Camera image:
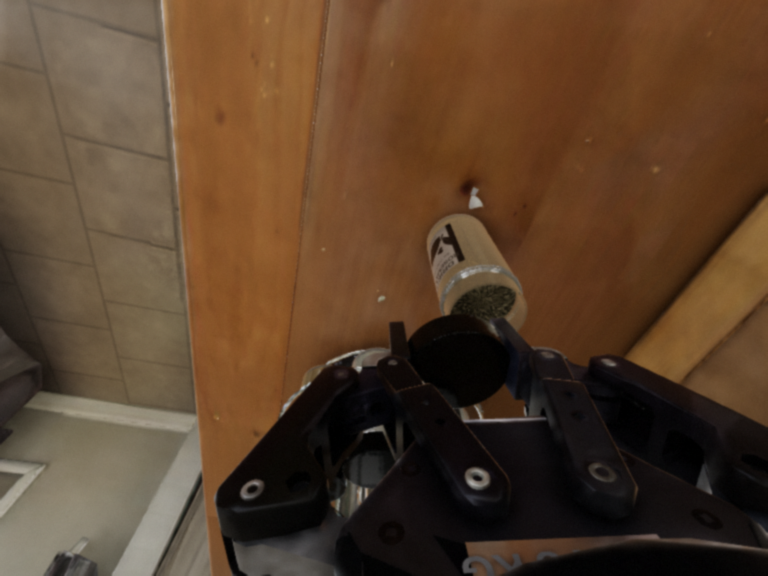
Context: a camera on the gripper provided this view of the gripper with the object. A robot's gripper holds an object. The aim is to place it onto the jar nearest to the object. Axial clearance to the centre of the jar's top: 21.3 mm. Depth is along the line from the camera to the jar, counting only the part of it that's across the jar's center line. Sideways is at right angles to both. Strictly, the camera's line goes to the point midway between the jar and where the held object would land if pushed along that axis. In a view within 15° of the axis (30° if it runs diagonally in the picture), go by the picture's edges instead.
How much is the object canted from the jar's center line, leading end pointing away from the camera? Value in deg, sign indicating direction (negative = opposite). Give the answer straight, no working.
0

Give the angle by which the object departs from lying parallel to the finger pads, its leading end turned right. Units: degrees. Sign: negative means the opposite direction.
-2

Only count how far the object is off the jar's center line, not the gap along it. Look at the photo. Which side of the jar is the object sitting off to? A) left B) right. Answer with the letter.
A

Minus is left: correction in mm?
21 mm
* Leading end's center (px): (452, 354)
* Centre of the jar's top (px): (486, 316)
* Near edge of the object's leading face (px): (438, 317)
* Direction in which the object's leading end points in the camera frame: [-0.05, -0.51, 0.86]
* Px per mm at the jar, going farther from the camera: 1.6
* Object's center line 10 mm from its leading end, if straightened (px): (456, 370)
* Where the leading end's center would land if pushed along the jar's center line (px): (445, 324)
